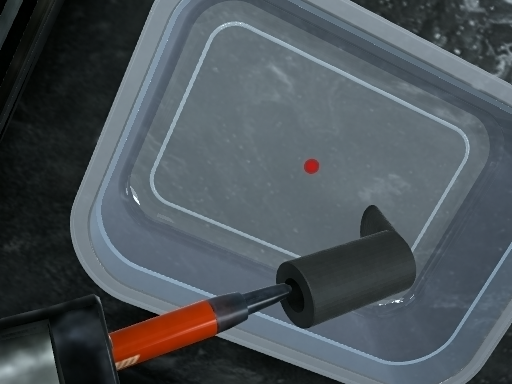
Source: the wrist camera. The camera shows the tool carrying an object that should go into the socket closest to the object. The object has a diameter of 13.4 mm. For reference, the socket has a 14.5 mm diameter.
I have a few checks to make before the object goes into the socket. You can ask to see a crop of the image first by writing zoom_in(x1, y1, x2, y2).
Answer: zoom_in(170, 194, 360, 384)
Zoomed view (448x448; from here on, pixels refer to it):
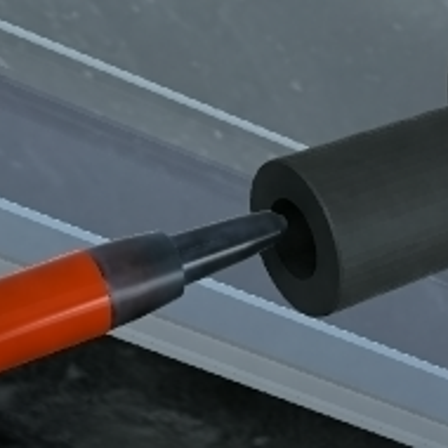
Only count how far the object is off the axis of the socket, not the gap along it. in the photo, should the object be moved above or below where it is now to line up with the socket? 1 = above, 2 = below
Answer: 2
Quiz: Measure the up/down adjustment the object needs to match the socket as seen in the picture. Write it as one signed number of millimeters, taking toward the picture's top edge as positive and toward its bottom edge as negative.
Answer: -3.1 mm
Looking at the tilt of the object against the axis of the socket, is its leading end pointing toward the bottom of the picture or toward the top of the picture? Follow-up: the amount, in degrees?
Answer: 1 degree up
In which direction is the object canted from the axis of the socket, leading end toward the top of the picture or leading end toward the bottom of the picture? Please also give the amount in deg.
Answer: 1 degree up
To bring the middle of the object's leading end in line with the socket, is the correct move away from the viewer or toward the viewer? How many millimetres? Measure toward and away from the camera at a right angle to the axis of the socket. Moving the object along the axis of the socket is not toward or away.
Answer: 3.5 mm away
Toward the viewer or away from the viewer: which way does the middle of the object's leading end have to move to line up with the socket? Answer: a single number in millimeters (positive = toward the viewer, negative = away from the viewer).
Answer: -3.5
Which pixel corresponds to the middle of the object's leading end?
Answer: (284, 222)
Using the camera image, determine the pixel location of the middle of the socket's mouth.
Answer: (292, 239)
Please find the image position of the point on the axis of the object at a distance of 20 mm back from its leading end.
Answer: (182, 259)
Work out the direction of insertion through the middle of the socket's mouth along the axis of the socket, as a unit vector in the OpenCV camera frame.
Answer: [0.86, -0.21, 0.46]
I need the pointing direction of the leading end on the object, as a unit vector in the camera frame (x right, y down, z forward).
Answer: [0.85, -0.22, 0.48]
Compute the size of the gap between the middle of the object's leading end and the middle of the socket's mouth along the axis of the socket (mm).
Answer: 2.2
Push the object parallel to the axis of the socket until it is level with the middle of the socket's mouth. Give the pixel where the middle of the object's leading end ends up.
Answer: (295, 218)
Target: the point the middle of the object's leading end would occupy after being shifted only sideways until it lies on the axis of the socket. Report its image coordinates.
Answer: (281, 242)
